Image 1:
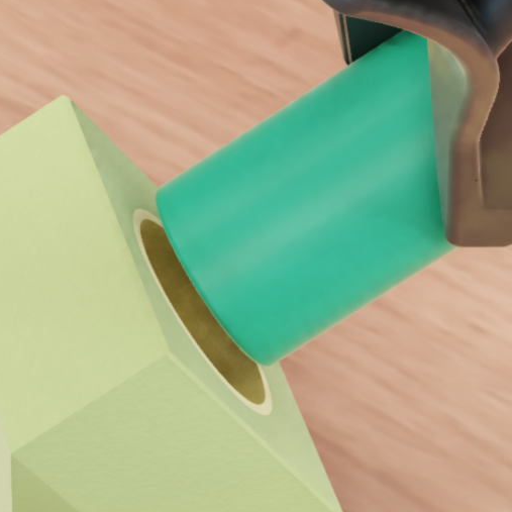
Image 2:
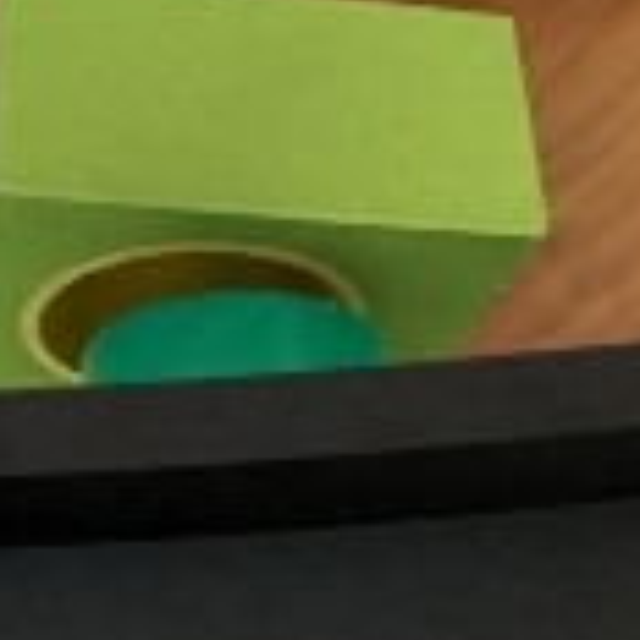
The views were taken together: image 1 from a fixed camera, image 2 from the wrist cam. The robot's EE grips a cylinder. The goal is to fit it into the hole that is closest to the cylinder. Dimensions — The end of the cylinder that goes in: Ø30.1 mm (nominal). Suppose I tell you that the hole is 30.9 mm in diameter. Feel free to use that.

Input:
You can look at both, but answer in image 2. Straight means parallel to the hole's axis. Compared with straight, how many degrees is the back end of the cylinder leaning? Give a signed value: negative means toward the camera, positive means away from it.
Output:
+1.6°

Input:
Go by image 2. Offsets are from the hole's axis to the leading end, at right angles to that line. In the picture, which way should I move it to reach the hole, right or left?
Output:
left
